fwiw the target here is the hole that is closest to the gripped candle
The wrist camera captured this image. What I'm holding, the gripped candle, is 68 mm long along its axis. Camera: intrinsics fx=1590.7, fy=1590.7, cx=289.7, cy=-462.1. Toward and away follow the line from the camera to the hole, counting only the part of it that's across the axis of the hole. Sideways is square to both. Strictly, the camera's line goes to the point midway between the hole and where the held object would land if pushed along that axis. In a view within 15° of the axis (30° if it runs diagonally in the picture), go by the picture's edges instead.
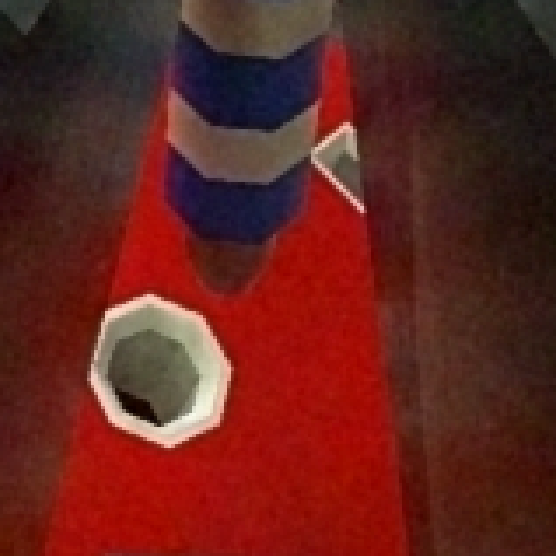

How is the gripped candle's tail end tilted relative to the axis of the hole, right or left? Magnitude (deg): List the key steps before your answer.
Leading end at (226, 269)
30 mm back along its center line: (251, 25)
If it were straight, that would be at (352, 46)
The difference has a component of 97.8 px left
At about 12.68 px/mm, that's 97.8 / 12.68 = 7.7 mm
Its tail end leans asin(7.7 / 30) = 15° that way, so its leading end points right
Final answer: left, 15°
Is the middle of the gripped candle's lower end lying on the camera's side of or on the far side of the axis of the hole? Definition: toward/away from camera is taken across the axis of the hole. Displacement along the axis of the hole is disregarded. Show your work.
Leading end at (226, 269), hole at (159, 367)
Gap along the axis ≈ 19.9 mm
Pushed straight in, it lands at (156, 394)
Its miss has a component of 23.8 px towards the camera
Scale that way ≈ 9.53 px/mm
Offset = 23.8 / 9.53 = 2.5 mm
Final answer: camera's side
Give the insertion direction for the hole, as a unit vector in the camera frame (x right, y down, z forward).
[-0.35, 0.81, 0.47]
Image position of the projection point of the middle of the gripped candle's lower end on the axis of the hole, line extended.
(228, 243)
